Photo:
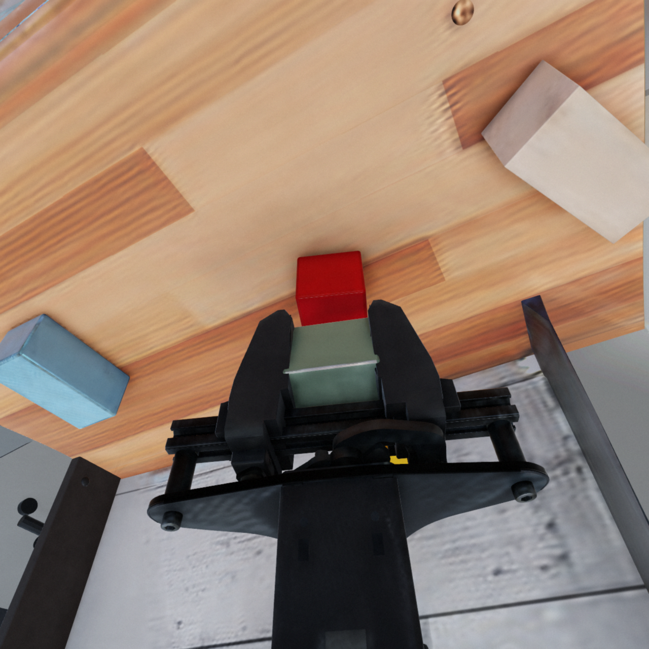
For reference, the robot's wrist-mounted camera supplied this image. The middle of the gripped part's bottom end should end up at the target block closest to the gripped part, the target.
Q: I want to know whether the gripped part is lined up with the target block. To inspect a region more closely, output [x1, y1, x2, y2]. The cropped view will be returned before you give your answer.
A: [200, 200, 490, 490]
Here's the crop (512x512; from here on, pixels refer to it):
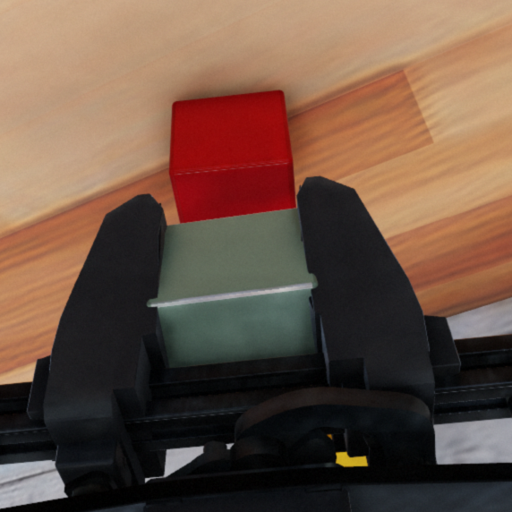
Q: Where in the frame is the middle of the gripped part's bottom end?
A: (239, 276)
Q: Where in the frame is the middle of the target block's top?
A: (236, 210)
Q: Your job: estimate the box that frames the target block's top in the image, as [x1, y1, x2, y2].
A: [167, 159, 299, 256]
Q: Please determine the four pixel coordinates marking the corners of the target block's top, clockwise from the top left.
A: (167, 173), (293, 159), (299, 245), (186, 256)
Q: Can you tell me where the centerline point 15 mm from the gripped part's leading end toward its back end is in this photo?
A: (241, 318)
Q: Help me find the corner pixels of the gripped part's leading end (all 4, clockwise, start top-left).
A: (158, 225), (302, 205), (315, 323), (183, 340)
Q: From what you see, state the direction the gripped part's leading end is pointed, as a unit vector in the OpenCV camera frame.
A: [0.00, -0.48, 0.88]
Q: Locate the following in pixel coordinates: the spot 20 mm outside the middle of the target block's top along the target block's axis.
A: (239, 270)
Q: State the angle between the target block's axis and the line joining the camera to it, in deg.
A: 44
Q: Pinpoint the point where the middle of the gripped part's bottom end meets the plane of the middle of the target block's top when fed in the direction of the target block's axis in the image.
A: (234, 173)
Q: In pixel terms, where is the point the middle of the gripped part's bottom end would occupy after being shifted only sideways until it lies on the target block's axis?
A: (241, 313)
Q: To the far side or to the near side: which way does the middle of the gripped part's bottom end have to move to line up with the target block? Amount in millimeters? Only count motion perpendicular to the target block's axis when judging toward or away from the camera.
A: 12.3 mm to the far side
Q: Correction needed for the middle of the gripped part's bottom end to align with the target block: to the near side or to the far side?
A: Far side
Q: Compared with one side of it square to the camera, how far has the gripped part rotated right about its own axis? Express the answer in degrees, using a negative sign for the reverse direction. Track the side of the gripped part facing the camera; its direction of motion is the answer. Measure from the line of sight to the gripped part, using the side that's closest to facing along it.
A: -6
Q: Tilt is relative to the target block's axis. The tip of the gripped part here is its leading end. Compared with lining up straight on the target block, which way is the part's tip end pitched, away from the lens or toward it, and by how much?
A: Away from the lens, 16°
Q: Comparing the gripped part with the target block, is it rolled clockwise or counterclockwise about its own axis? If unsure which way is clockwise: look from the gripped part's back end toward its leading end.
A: Counterclockwise
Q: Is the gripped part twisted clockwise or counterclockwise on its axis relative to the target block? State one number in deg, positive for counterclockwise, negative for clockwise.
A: 2
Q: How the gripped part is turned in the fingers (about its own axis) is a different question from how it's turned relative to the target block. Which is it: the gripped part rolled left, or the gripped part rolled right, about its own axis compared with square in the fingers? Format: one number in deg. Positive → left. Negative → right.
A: 1
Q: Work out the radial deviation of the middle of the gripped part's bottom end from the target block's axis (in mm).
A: 12.3
